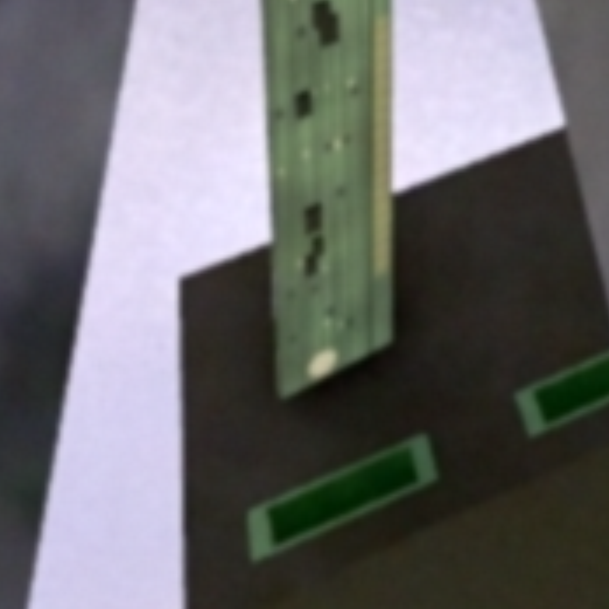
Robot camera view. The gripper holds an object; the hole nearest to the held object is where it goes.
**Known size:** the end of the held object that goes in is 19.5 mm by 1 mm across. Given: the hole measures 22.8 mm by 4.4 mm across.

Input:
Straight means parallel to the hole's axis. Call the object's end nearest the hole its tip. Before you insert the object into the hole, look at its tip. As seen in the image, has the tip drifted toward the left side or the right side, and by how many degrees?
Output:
The left side, 8 degrees
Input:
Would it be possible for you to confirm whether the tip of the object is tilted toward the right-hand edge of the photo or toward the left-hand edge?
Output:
It is tilted toward the left-hand edge.
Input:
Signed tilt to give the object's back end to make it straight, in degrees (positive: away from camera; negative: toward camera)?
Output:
+15°
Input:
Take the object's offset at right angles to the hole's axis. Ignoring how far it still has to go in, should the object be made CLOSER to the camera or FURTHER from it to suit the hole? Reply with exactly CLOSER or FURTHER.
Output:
CLOSER
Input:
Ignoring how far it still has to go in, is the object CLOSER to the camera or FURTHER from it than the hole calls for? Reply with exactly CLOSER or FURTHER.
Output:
FURTHER
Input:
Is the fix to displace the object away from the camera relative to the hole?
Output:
No
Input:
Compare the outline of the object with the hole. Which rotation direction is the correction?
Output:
Clockwise
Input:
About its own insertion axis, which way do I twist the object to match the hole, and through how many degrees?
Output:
Clockwise, through 9 degrees.
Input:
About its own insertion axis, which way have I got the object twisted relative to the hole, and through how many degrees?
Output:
Counterclockwise, through 9 degrees.
